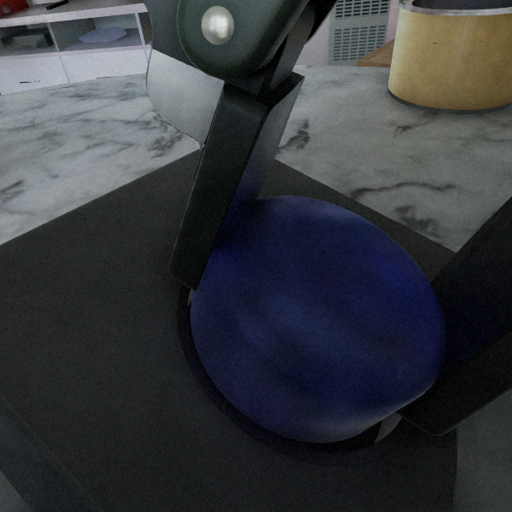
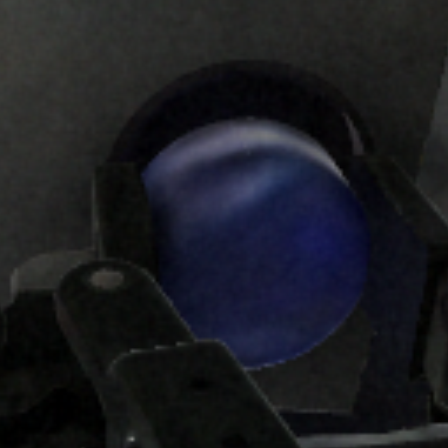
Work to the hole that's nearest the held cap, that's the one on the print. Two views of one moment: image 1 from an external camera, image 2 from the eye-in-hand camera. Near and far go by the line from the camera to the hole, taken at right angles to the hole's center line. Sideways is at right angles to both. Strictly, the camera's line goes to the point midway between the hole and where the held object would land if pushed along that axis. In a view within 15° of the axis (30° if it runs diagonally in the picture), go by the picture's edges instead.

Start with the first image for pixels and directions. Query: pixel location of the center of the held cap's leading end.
x=292, y=323
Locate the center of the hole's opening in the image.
x=297, y=322
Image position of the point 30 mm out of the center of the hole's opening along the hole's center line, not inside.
x=367, y=203
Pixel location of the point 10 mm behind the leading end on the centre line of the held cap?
x=313, y=291
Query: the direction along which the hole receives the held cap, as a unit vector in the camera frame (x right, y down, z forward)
[-0.23, 0.81, 0.54]
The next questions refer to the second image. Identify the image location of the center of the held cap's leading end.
x=236, y=223
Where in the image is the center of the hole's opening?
x=241, y=196
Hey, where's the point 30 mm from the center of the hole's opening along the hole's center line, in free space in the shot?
x=271, y=281
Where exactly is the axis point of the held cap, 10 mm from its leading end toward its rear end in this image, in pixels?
x=246, y=254
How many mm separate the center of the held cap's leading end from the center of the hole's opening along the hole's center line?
3.0 mm
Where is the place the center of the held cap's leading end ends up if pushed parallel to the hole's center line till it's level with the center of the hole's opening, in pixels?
x=233, y=216
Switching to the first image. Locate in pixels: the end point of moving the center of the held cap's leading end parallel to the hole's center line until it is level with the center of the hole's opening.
x=286, y=332
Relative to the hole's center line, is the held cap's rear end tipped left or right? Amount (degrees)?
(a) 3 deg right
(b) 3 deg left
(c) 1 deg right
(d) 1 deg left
a
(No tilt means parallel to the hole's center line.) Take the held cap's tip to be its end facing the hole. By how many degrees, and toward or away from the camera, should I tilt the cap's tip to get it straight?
3 degrees, toward the camera.
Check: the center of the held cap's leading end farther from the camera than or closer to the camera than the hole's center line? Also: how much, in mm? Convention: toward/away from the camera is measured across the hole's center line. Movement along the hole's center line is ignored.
3.8 mm closer
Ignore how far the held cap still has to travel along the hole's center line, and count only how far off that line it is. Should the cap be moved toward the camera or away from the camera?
away from the camera
